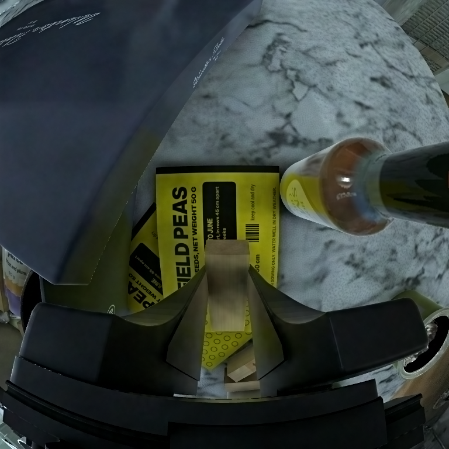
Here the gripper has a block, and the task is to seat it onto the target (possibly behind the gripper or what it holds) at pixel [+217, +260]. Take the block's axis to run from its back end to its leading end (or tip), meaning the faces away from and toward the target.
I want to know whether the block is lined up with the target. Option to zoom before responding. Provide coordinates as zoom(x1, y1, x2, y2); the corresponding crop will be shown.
zoom(130, 160, 400, 430)
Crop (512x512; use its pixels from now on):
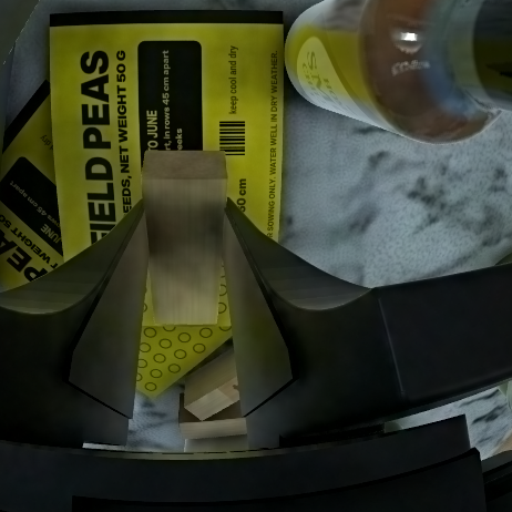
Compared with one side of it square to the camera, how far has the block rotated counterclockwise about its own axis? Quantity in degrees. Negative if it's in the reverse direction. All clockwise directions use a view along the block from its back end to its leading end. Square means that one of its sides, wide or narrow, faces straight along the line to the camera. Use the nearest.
+1
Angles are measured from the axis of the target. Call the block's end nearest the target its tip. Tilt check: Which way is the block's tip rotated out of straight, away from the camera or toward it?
The tip is rotated 22° toward the camera.
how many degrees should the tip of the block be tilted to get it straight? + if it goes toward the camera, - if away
-22°
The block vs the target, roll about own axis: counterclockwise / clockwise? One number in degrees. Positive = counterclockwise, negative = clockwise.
-1
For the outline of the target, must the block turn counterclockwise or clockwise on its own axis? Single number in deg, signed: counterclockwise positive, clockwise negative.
+1
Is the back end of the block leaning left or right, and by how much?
Right, 3°
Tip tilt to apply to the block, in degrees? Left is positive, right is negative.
-3°
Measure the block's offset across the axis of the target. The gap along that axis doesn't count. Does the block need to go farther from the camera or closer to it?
Closer to the camera, by 4.6 mm.
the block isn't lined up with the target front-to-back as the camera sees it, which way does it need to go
forward, toward the camera
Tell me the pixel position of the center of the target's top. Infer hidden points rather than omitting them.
(166, 189)
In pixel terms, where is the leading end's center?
(185, 235)
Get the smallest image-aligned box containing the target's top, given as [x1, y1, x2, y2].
[48, 20, 283, 324]
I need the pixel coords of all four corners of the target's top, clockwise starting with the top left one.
(48, 26), (283, 20), (272, 324), (71, 322)
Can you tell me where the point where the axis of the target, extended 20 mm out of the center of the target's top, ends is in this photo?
(163, 203)
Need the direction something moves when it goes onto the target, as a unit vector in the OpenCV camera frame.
[0.03, -0.13, 0.99]
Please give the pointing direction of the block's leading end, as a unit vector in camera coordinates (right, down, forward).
[0.02, -0.50, 0.87]
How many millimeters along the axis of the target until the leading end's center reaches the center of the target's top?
39.1 mm
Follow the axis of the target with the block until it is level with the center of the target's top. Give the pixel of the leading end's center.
(187, 202)
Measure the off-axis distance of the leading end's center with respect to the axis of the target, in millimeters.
11.0
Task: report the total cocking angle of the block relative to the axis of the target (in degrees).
22
